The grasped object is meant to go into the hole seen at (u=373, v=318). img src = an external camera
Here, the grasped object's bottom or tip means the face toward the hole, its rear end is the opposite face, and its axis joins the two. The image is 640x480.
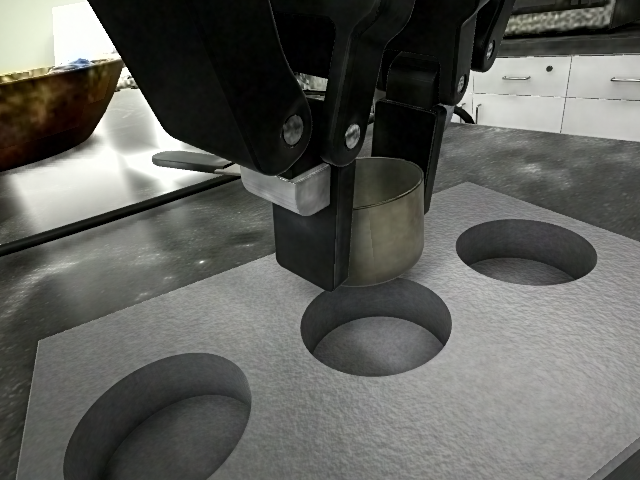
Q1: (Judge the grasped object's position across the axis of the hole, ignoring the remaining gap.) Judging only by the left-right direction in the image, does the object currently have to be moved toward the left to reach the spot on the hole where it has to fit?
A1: No

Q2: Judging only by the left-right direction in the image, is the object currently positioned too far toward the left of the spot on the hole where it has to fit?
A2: Yes

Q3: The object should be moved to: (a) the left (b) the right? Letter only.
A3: b

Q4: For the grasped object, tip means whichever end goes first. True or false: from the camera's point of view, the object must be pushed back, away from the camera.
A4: False

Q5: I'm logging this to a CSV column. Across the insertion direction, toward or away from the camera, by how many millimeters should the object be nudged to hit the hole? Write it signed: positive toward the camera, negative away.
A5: 26.0

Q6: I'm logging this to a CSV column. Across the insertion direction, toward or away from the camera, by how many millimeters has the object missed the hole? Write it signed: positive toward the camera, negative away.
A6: -26.0
